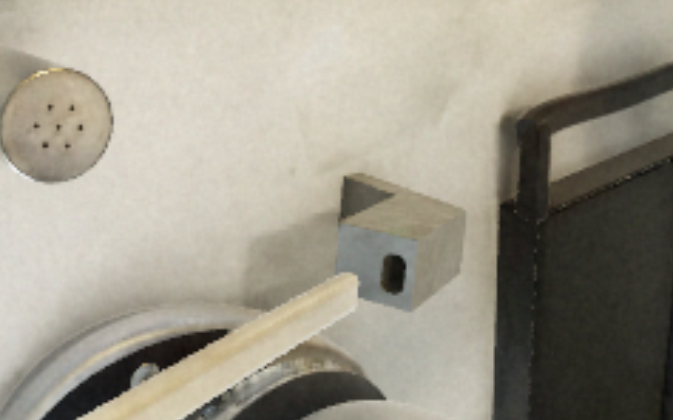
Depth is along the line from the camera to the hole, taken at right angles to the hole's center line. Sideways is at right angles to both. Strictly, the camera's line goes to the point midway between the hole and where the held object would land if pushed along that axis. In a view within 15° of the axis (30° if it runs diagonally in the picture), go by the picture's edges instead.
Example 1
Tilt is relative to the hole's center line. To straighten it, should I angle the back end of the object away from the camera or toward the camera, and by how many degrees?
Toward the camera, 7.4 degrees
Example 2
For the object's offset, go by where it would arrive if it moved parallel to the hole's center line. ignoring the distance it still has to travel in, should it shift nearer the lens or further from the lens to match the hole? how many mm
nearer the lens, 6.3 mm
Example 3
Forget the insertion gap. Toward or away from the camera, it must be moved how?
Toward the camera
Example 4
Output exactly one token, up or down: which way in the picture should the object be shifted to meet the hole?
down
